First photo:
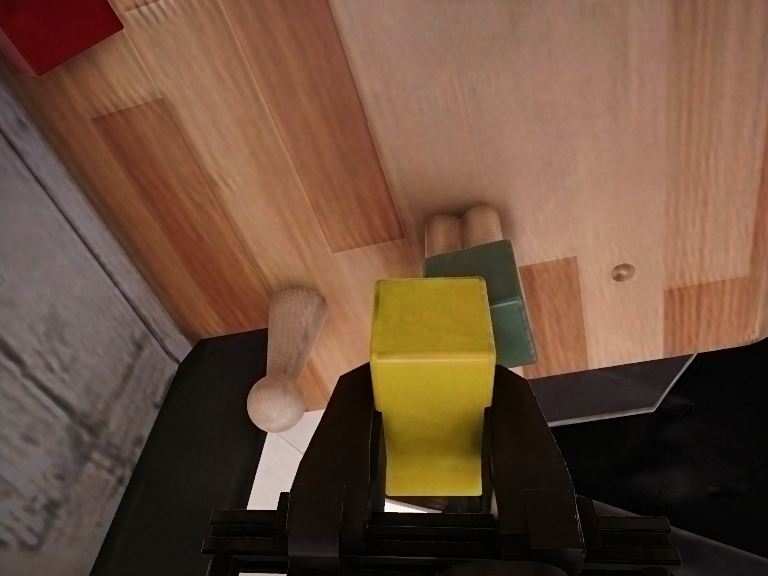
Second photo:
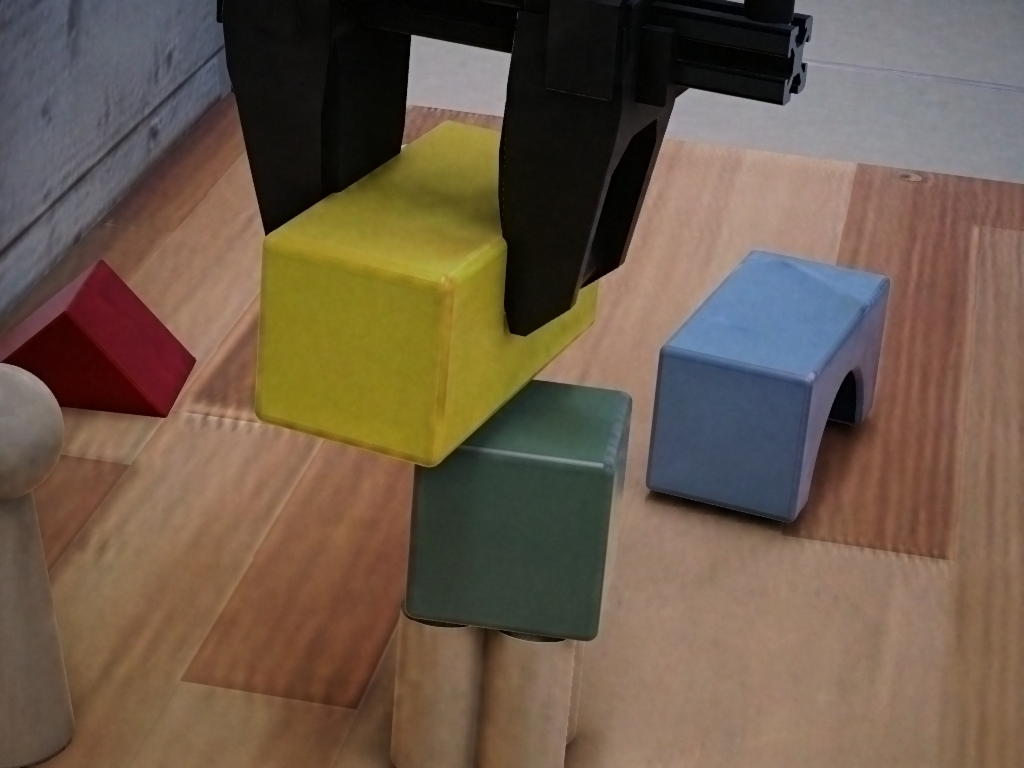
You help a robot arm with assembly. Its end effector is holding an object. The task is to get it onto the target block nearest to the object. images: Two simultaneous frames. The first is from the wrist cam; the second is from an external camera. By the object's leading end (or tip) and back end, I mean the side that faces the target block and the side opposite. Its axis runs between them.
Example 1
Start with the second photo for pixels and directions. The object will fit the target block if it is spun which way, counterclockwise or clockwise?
counterclockwise
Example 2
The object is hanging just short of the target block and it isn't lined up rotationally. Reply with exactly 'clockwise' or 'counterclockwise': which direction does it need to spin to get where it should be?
counterclockwise
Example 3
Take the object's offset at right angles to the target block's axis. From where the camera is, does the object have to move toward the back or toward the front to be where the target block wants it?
front
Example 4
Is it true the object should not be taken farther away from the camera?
Yes
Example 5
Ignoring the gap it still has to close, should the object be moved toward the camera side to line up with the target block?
Yes
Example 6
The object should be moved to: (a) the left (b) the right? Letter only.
b
